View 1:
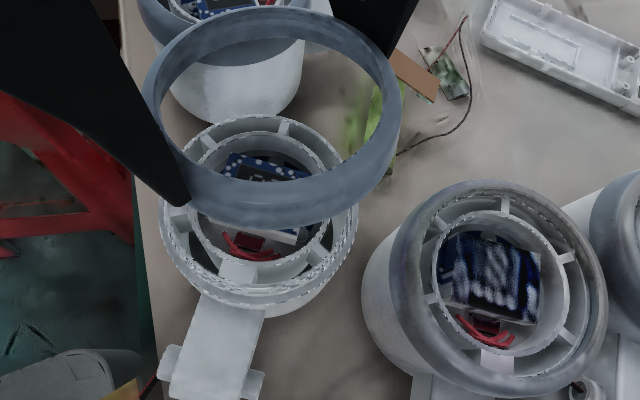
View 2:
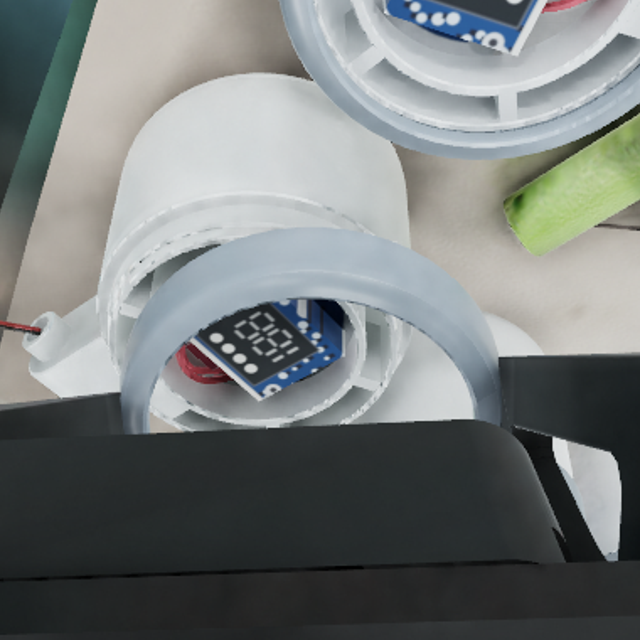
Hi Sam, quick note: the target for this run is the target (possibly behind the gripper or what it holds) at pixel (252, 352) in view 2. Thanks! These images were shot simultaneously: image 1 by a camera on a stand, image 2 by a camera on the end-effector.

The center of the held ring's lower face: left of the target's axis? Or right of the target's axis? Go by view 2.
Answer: Right
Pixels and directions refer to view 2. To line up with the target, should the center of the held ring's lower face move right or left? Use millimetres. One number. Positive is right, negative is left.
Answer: -9.9
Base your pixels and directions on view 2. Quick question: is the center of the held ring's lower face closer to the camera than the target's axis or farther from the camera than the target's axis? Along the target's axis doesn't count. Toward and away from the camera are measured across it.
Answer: Closer
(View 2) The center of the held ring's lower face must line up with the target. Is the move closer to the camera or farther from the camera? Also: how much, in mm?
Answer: Farther, 8.9 mm
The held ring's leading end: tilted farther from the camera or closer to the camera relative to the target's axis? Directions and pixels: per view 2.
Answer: Farther
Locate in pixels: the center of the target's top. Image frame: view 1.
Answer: (261, 193)
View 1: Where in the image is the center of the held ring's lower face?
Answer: (275, 118)
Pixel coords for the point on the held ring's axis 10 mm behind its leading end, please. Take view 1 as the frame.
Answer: (273, 88)
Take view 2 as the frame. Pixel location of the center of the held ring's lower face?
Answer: (309, 391)
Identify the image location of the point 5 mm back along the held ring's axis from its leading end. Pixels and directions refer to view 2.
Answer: (309, 411)
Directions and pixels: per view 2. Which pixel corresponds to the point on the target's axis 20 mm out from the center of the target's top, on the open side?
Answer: (246, 436)
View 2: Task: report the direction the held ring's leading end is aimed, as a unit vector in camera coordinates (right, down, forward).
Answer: [0.04, -0.59, 0.81]
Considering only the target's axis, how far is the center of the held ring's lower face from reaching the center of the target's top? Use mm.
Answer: 17.8 mm
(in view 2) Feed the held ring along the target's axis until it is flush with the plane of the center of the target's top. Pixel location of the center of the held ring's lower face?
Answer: (310, 316)
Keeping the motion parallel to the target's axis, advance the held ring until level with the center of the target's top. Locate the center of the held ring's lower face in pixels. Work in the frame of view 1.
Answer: (273, 152)
